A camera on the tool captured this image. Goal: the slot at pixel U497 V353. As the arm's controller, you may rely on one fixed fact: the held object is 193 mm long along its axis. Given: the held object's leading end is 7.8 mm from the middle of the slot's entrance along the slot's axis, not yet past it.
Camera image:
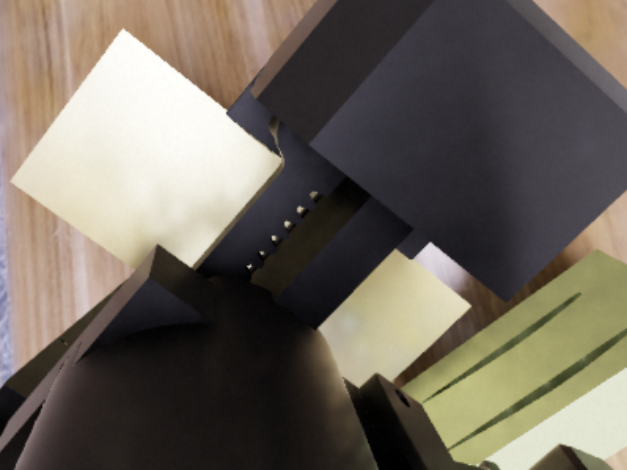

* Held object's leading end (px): (407, 365)
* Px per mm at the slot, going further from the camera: 2.4
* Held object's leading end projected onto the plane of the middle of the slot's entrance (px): (418, 377)
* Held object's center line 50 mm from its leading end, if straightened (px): (336, 291)

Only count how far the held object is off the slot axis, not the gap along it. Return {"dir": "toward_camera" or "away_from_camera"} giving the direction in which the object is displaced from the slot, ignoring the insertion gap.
{"dir": "away_from_camera"}

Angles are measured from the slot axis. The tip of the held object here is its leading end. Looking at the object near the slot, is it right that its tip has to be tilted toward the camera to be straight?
Yes

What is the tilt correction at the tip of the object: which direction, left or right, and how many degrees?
Left, 8°
